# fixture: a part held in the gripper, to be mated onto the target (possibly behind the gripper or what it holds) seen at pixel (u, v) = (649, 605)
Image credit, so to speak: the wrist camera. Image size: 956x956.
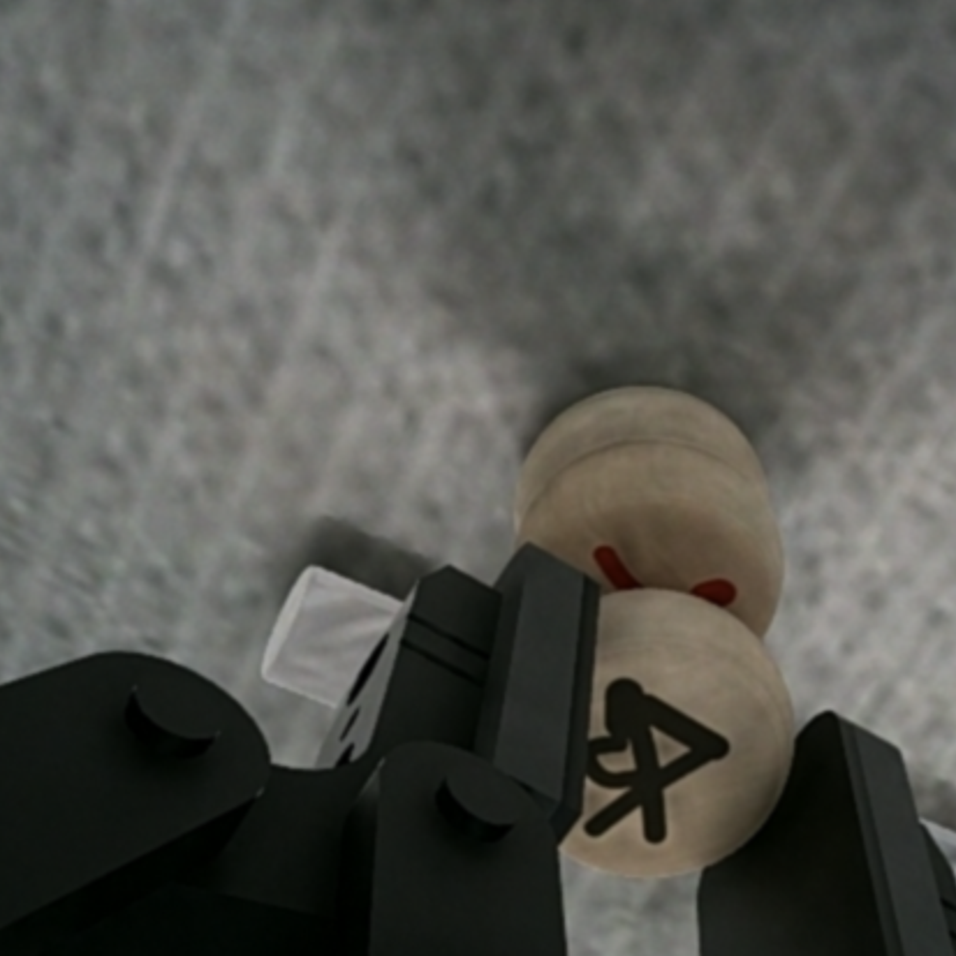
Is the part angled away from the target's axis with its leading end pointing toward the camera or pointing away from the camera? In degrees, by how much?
Away, 11°
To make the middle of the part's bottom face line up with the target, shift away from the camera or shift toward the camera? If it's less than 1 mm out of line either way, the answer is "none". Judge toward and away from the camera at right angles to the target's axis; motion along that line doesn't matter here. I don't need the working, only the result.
Toward
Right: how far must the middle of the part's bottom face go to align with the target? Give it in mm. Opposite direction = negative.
0.4
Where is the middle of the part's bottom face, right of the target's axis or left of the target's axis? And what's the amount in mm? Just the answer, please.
Left, 0.4 mm
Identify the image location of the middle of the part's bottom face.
x=647, y=700
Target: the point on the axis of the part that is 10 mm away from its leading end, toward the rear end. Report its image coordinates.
x=648, y=760
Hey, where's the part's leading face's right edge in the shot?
x=780, y=697
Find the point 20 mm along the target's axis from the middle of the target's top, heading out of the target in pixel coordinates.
x=653, y=758
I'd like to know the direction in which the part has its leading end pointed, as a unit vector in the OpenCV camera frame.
[-0.02, -0.40, 0.92]
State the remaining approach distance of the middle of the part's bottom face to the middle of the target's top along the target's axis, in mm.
6.8 mm
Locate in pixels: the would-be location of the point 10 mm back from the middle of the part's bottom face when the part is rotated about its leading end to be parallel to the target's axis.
x=649, y=779
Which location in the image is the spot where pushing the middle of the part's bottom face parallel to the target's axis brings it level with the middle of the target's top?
x=646, y=651
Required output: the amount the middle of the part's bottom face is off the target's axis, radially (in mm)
5.4 mm
